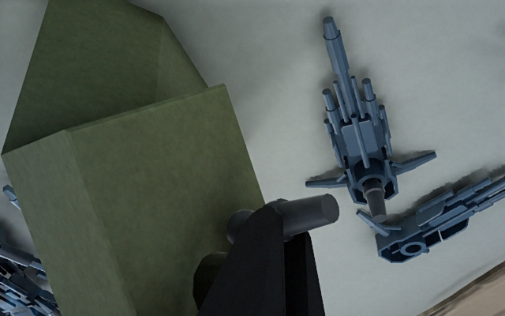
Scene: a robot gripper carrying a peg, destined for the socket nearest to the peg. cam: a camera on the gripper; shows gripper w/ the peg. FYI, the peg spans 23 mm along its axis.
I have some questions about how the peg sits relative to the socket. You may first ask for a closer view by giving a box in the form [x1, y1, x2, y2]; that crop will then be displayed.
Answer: [120, 26, 410, 316]
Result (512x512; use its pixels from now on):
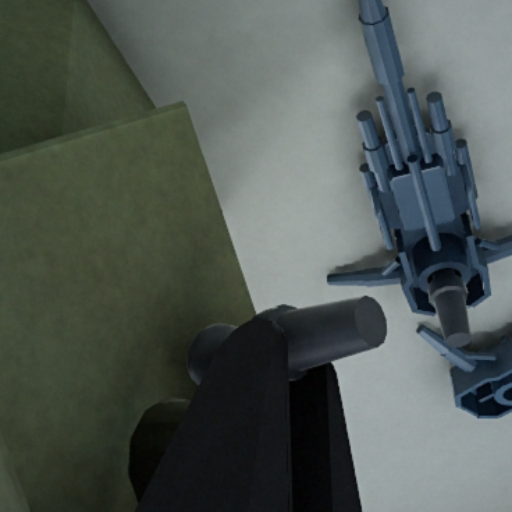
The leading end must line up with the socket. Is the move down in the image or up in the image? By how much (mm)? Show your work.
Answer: Leading end at [197, 364], socket at [176, 461]
Gap along the axis ≈ 2.9 mm
Pushed straight in, it lands at [178, 367]
Its miss has a component of 93.6 px up in the image
Scale that way ≈ 9.6 px/mm
Offset = 93.6 / 9.6 = 9.8 mm
So: 9.8 mm down
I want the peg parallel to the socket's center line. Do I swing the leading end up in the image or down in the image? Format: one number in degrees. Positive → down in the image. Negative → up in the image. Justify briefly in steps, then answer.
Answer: Leading end at [197, 364]
20 mm back along its center line: [345, 328]
If it were straight, that would be at [348, 346]
The difference has a component of 18.1 px up in the image
At about 10.93 px/mm, that's 18.1 / 10.93 = 1.7 mm
Its back end leans asin(1.7 / 20) = 5° that way, so its leading end points down in the image
So: -5
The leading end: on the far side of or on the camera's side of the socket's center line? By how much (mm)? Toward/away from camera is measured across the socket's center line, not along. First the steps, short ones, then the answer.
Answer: Leading end at [197, 364], socket at [176, 461]
Gap along the axis ≈ 2.9 mm
Pushed straight in, it lands at [178, 367]
Its miss has a component of 7.6 px away from the camera
Scale that way ≈ 6.91 px/mm
Offset = 7.6 / 6.91 = 1.1 mm
So: 1.1 mm to the far side
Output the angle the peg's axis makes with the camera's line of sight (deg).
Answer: 45
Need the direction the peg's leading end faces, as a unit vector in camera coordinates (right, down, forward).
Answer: [-0.71, 0.25, 0.66]
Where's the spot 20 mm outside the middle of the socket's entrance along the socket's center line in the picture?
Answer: [325, 456]
